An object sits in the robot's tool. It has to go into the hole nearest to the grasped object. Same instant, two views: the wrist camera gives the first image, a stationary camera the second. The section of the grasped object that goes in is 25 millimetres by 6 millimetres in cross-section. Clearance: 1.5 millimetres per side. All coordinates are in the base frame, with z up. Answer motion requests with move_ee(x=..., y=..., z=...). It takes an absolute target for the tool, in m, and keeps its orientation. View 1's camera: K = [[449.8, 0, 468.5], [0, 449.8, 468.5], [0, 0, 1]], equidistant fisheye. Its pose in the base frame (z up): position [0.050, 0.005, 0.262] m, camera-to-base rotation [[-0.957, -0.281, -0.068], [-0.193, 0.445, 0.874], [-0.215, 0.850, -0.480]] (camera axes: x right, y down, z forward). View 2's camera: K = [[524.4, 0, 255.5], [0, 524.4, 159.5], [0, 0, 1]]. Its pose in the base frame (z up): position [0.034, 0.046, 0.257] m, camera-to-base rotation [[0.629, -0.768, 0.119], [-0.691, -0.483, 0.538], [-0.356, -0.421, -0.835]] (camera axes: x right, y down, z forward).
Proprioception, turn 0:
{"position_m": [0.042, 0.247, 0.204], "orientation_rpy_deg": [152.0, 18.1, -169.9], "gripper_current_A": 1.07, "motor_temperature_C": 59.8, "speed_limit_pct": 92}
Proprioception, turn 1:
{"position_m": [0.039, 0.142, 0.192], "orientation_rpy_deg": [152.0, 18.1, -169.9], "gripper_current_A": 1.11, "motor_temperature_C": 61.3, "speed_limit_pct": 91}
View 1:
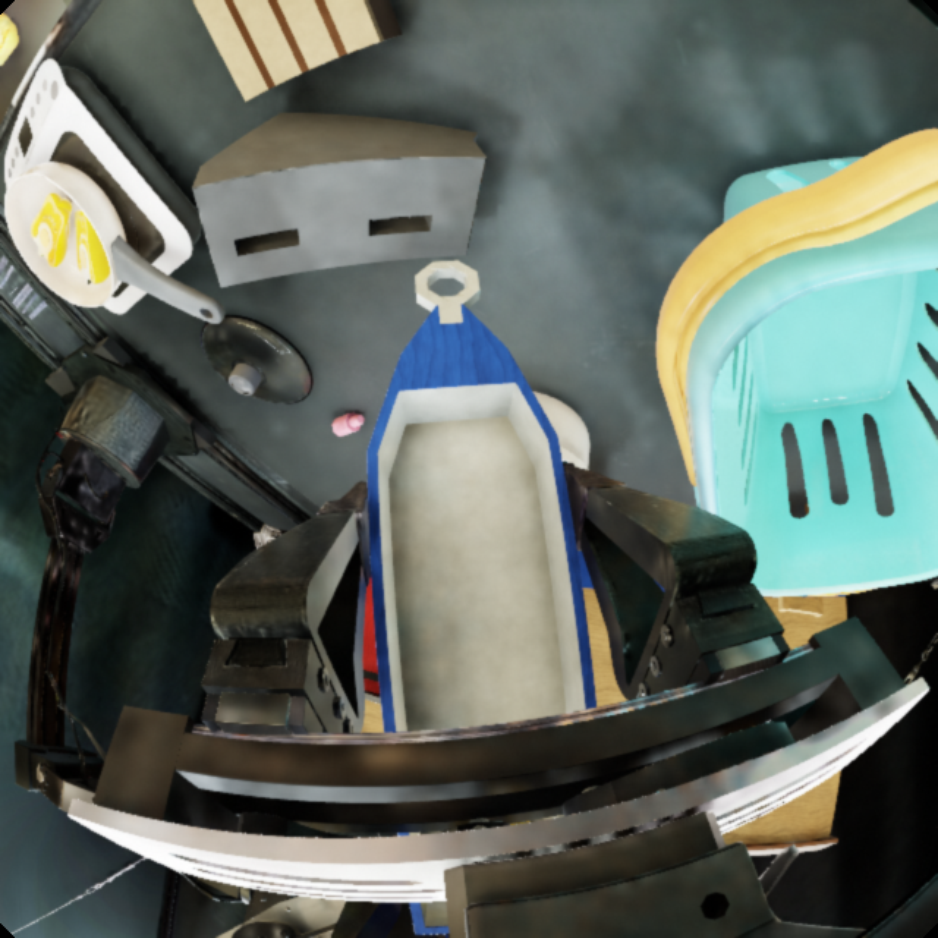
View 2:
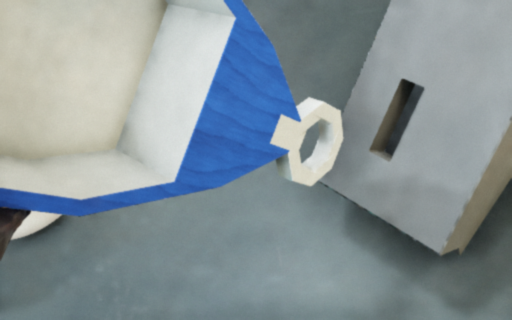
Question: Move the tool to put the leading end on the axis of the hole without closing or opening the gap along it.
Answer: move_ee(x=0.052, y=0.137, z=0.199)
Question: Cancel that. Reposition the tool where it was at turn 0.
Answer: move_ee(x=0.042, y=0.247, z=0.204)
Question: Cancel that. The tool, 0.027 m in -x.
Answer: move_ee(x=0.012, y=0.142, z=0.192)
